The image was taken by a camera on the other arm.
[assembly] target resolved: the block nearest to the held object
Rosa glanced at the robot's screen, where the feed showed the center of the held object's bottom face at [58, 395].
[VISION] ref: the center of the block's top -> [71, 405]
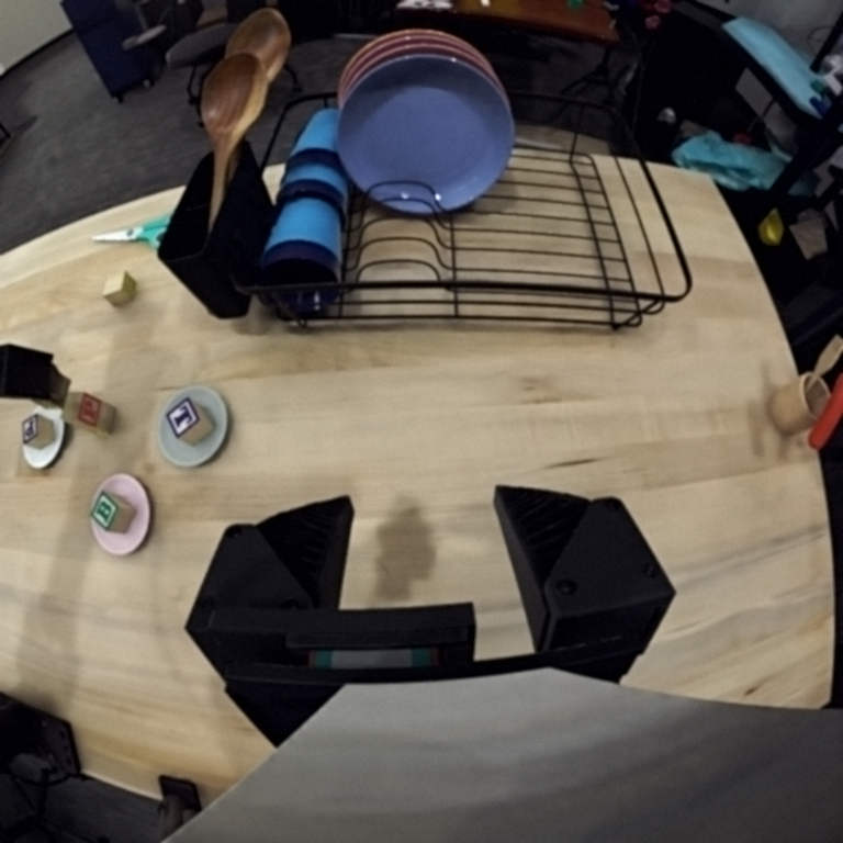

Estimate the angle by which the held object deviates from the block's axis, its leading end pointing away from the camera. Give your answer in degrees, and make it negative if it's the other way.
-3
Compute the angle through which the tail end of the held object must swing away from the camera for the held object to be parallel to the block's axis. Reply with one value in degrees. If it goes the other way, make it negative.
-3
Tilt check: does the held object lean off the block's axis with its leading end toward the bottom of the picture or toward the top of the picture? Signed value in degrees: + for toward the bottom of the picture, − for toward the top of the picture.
3
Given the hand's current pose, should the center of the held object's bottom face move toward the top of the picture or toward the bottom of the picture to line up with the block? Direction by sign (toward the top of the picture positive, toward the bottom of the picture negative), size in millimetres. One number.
-3
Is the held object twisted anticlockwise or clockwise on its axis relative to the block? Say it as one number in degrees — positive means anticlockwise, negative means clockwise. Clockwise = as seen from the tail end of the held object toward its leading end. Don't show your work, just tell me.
0
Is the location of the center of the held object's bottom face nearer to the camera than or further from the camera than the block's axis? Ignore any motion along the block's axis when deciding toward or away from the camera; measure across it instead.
Further
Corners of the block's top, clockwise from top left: [66, 391], [84, 391], [78, 419], [59, 418]
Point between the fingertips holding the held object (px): [51, 387]
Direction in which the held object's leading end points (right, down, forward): [0.04, 0.35, 0.94]
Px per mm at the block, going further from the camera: 0.6
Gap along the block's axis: 19 mm
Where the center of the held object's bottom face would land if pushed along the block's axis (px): [71, 401]
